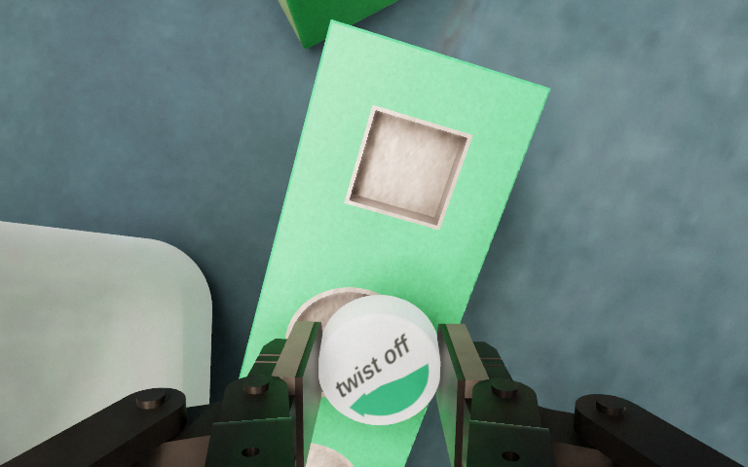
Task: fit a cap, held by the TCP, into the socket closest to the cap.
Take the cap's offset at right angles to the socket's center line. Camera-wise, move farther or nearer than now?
Farther
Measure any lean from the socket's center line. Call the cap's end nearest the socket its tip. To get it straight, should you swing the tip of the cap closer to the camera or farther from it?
closer
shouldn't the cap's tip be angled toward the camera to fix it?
yes
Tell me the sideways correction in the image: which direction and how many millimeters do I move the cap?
Left, 8.3 mm
